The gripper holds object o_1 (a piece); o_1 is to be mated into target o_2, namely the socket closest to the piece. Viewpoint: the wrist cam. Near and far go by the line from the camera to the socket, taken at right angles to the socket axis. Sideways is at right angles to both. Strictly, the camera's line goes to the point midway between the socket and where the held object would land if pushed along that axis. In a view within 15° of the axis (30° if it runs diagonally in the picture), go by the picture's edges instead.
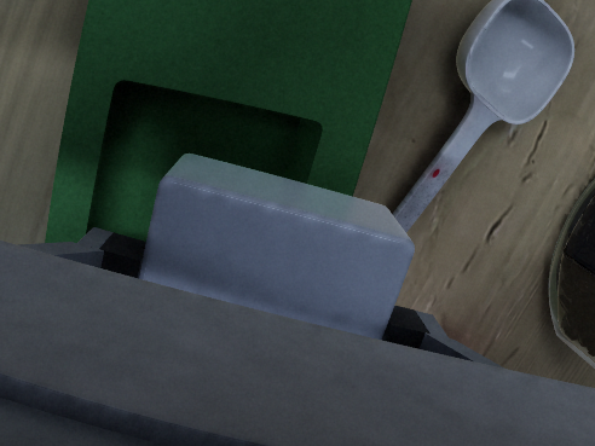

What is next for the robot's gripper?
Swing the piece's tail end 12.1° right and 13.0° farther from the camera, pivoting on its leading end. Shift the piece 0.45 cm left and 2.15 cm closer to the camera. Then push it straight in.
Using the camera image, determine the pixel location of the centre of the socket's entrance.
(199, 203)
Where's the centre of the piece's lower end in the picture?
(260, 277)
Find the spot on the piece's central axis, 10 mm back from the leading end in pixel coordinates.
(259, 292)
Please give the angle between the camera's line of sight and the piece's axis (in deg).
21.8
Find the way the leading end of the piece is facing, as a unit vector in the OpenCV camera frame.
[0.06, -0.32, 0.95]
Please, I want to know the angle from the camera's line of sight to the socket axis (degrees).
22.8
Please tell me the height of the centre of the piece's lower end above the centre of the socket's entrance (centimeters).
1.34
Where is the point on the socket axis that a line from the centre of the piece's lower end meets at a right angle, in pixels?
(208, 221)
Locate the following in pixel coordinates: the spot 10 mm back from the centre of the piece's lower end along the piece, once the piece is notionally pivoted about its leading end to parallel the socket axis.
(270, 295)
